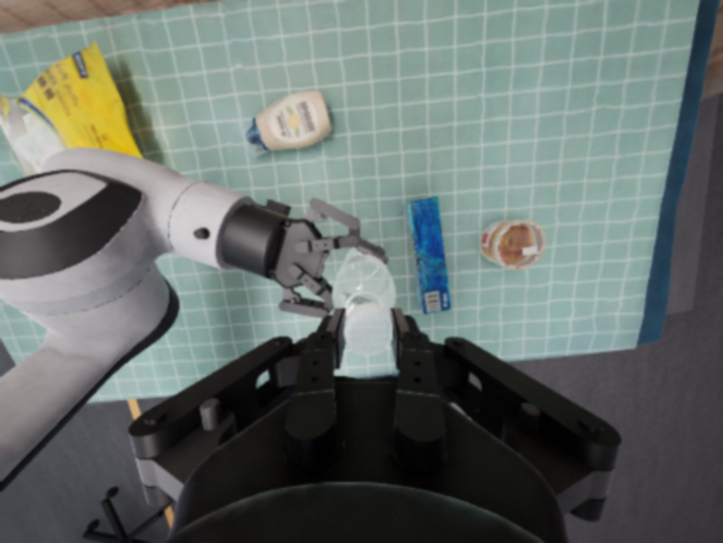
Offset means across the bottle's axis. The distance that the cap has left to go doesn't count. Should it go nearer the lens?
No

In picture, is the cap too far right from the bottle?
Yes

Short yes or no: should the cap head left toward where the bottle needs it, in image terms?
Yes
